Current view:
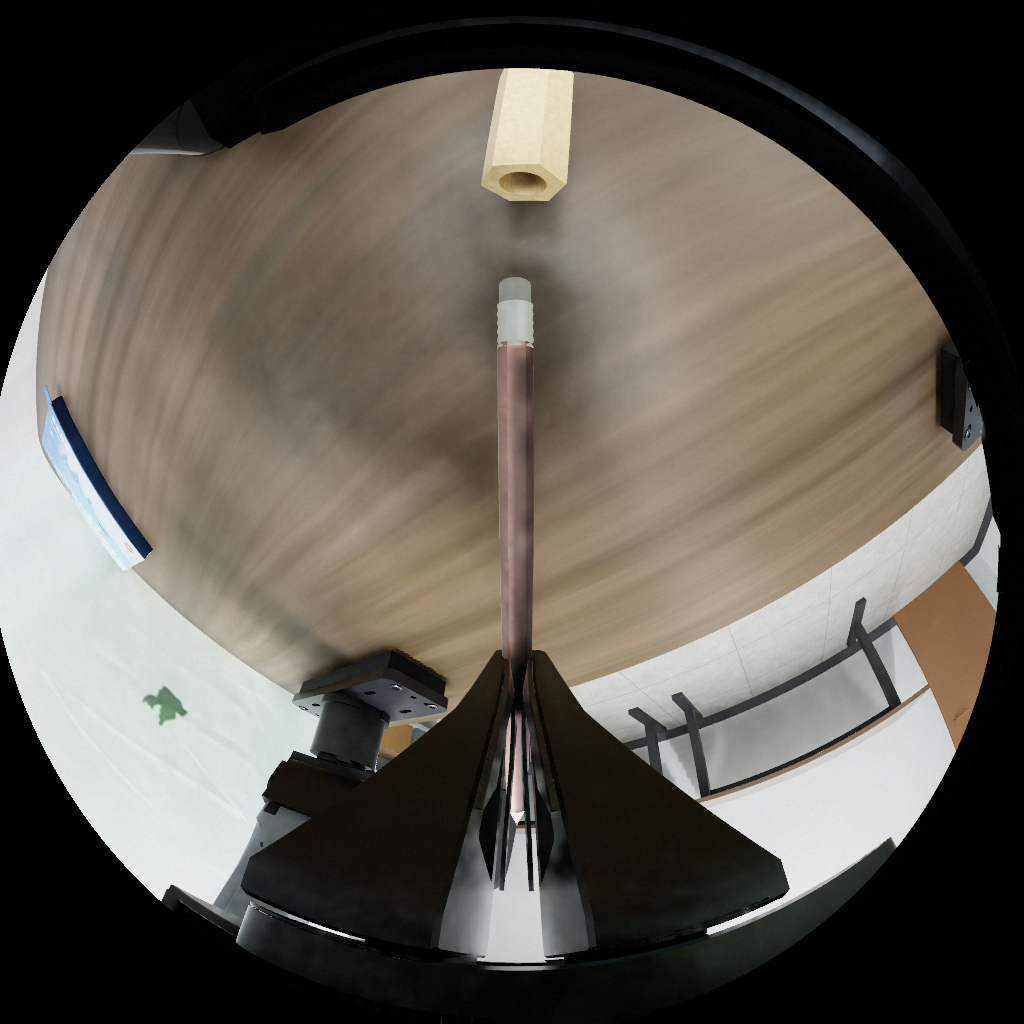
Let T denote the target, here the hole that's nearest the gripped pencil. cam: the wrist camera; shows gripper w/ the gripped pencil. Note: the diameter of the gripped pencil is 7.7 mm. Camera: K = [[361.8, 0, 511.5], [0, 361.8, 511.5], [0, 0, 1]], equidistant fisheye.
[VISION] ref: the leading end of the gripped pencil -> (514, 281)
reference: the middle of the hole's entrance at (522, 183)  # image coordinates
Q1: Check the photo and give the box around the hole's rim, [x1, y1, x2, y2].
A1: [498, 171, 546, 195]
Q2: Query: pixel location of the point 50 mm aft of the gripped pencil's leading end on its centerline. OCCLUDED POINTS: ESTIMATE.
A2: (516, 505)
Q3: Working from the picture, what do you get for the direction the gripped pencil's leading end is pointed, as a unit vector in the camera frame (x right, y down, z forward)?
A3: [-0.01, -0.97, -0.23]
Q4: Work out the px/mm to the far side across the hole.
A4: 2.1
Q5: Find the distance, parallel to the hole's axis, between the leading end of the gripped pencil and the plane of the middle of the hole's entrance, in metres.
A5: 0.0269 m
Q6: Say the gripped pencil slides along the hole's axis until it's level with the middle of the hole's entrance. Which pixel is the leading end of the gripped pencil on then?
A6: (525, 183)
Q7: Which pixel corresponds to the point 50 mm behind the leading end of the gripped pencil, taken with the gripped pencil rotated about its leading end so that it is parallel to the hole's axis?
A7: (495, 499)
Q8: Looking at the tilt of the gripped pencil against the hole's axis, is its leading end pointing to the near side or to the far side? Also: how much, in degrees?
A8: far side, 5 degrees
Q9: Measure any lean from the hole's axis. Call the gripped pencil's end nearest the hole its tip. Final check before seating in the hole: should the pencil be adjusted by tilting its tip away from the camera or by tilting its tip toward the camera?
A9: It should be adjusted by tilting its tip 5° toward the camera.
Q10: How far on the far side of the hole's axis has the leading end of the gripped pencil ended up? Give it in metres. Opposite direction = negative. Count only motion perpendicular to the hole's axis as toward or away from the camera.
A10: -0.0001
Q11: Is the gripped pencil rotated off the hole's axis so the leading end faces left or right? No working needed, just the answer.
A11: left
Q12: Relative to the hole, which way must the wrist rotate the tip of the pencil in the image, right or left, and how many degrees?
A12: Right, 5 degrees
